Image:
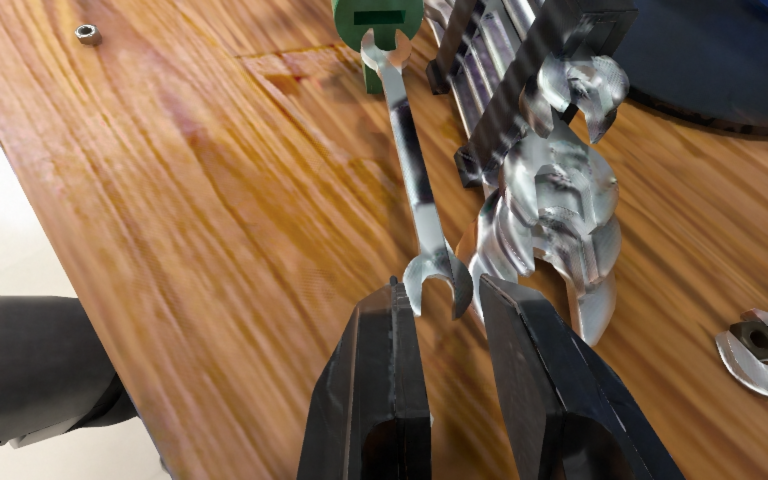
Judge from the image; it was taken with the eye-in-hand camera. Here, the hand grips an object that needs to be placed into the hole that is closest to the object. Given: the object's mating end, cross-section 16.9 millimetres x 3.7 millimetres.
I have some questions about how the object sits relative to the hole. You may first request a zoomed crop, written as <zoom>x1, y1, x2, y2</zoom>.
<zoom>300, 0, 500, 200</zoom>
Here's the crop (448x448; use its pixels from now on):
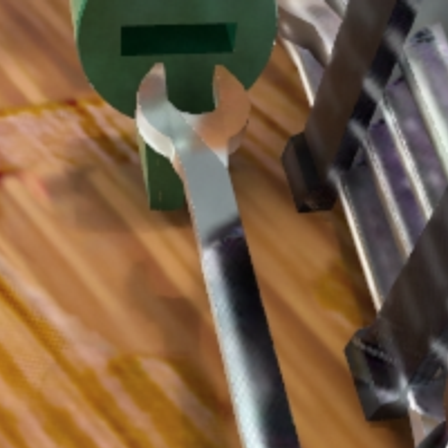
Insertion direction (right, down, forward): [-0.15, -0.89, 0.44]
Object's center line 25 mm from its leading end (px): (213, 201)

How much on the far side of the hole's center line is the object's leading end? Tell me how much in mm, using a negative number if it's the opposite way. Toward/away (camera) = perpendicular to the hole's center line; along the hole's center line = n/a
0
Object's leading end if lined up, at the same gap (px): (186, 72)
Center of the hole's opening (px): (178, 39)
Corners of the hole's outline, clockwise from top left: (120, 25), (237, 22), (233, 52), (120, 56)
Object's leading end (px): (185, 72)
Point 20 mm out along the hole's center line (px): (198, 126)
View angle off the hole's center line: 36°
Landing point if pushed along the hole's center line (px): (177, 39)
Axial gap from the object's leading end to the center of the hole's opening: 8 mm

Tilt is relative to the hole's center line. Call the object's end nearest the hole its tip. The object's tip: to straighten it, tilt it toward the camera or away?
Away, by 6°.

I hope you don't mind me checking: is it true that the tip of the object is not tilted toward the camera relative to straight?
No
